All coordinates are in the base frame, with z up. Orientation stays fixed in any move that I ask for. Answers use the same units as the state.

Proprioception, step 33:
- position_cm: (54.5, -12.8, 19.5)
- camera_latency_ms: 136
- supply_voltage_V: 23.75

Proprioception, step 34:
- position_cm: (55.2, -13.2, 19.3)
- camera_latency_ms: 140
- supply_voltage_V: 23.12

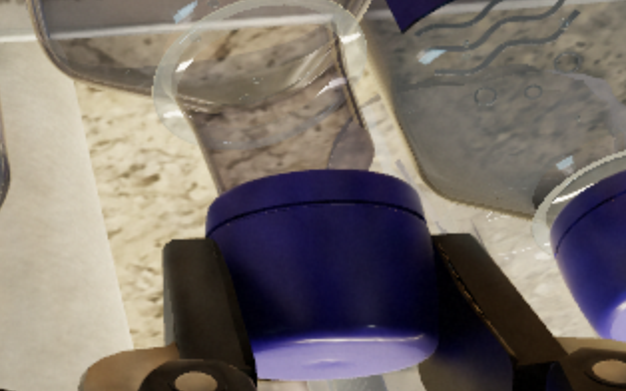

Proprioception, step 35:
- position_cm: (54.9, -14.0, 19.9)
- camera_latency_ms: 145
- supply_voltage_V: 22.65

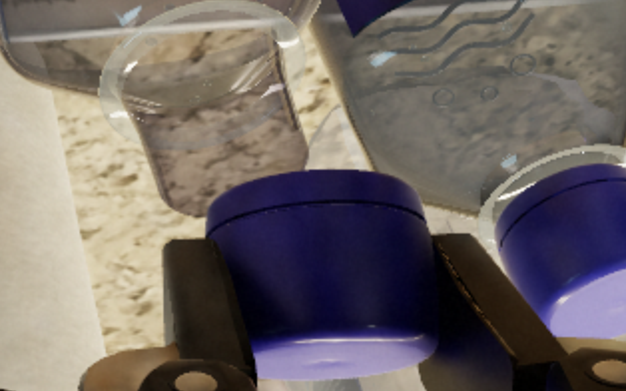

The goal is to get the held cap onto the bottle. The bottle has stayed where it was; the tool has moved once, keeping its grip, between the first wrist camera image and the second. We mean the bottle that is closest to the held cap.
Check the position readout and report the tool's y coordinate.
-14.0 cm
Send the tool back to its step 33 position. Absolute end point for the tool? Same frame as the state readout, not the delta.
(54.5, -12.8, 19.5)
